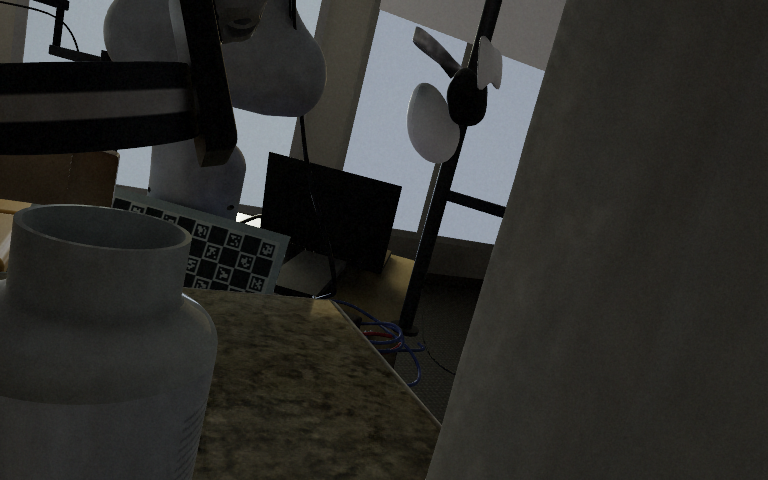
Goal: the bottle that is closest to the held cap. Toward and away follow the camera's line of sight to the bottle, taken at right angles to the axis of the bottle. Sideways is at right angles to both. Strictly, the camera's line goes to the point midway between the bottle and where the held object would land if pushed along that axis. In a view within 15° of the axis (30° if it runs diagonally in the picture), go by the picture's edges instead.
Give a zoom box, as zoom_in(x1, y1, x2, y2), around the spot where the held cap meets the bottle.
zoom_in(0, 0, 290, 290)
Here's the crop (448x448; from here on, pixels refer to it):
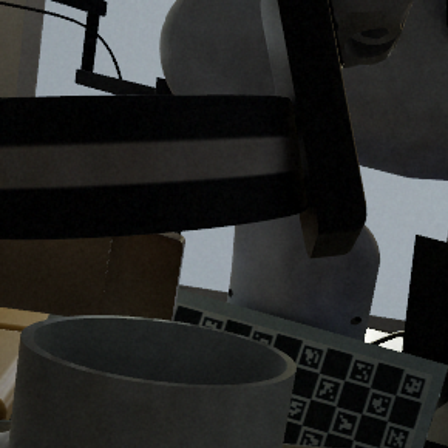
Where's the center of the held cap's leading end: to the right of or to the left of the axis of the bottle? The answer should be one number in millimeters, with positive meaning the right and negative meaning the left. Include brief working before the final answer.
Bottom at (149, 218), bottle at (168, 348)
Gap along the axis ≈ 15.6 mm
Pushed straight on, it lands at (133, 334)
Its miss has a component of 37.3 px to the left
Scale that way ≈ 8.67 px/mm
Offset = 37.3 / 8.67 = 4.3 mm
Answer: -4.3
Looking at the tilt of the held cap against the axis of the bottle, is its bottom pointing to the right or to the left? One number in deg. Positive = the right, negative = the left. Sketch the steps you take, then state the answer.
Bottom at (149, 218)
10 mm back along its center line: (133, 137)
If it were straight, that would be at (159, 140)
The difference has a component of 26.2 px to the left
At about 9.23 px/mm, that's 26.2 / 9.23 = 2.8 mm
Its top leans asin(2.8 / 10) = 16° that way, so its bottom points to the right
Answer: +16
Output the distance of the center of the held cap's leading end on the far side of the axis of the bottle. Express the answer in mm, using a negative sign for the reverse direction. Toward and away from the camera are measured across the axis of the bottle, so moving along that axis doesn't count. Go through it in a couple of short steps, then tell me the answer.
Bottom at (149, 218), bottle at (168, 348)
Gap along the axis ≈ 15.6 mm
Pushed straight on, it lands at (133, 334)
Its miss has a component of 9.7 px further from the camera
Scale that way ≈ 1.95 px/mm
Offset = 9.7 / 1.95 = 5.0 mm
Answer: +5.0
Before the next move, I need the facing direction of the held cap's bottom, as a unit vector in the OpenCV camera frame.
[0.03, 0.95, 0.30]
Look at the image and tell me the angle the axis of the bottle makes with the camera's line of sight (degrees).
75°
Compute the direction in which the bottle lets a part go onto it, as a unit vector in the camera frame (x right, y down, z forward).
[-0.24, 0.95, 0.19]
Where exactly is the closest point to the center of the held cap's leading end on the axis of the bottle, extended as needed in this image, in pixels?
(186, 230)
